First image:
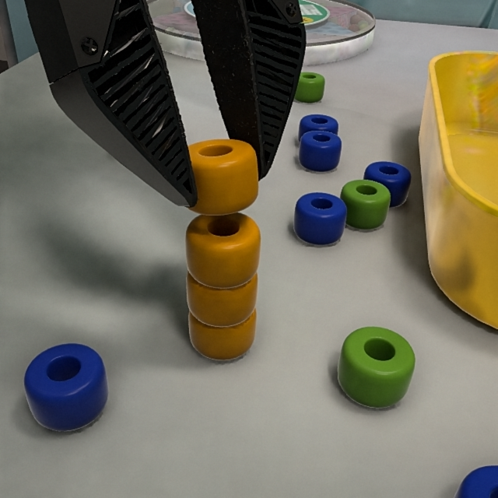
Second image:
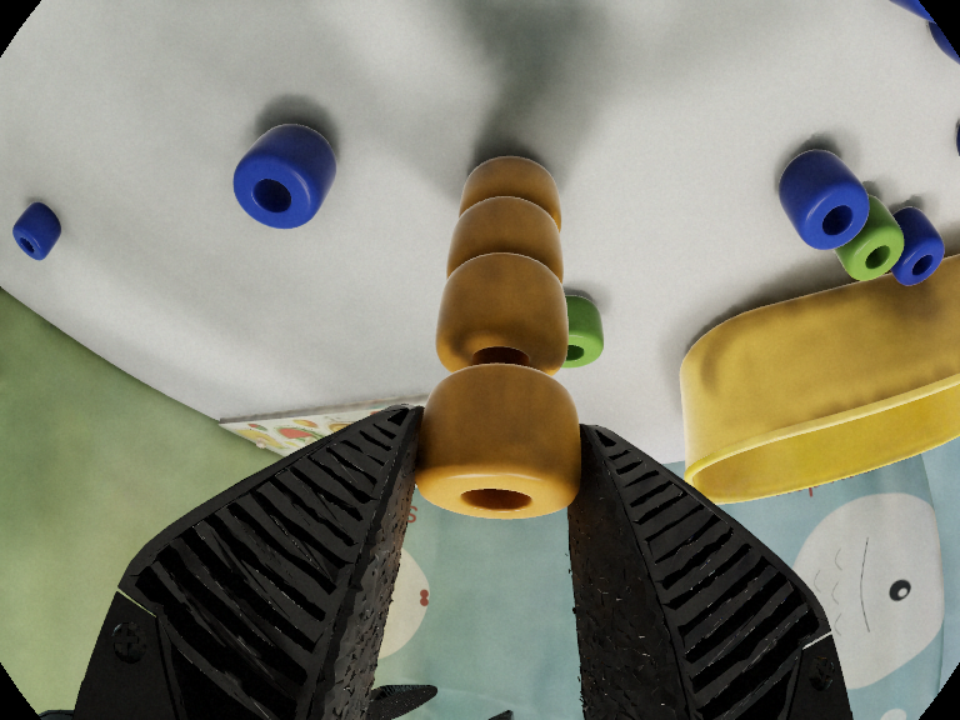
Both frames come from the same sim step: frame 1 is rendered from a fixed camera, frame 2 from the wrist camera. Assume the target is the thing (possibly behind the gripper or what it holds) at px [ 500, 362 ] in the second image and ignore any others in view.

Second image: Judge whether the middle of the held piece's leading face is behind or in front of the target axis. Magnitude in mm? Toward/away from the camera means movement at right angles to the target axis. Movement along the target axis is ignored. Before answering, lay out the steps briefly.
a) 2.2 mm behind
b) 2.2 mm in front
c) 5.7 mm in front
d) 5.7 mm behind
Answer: The second image: leading end at [501, 402], target at [500, 362]
The first image: leading end at [220, 200], target at [223, 226]
Let g be the gap along the axis, d the offset away from the second image's camera, and s the offset to the right in the second image
s ≈ 0.6 mm
In the second image it looks 7.4 mm out along the axis: 0.87 g + 0.5 d = 7.4
In the first image it looks 9.3 mm out along the axis: 0.84 g - 0.39 d + 0.38 s = 9.3
Solving: g = 9.8 mm, d = -2.2 mm
Answer: b
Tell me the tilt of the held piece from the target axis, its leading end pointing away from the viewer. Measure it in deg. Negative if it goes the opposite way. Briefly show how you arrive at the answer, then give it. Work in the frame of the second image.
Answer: If it were straight, the held piece would be seen about 66° from end-on
It's seen about 58° from end-on
Its tail end leans 66 - 58 = 8° toward the viewer, so its leading end points away from the viewer
Answer: +8
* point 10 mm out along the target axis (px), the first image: [223, 203]
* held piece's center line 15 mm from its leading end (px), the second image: [497, 478]
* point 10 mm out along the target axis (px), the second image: [498, 408]
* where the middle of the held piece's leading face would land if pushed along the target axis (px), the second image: [504, 357]
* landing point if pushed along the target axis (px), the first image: [220, 223]
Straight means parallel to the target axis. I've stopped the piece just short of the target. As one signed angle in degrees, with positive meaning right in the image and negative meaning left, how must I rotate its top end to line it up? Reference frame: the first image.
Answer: 6°
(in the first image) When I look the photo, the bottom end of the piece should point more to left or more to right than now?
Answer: left
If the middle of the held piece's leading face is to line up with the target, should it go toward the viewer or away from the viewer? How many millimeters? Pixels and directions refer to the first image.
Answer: toward, 2.0 mm
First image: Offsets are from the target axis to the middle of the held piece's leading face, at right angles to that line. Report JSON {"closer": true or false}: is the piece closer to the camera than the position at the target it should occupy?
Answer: {"closer": false}
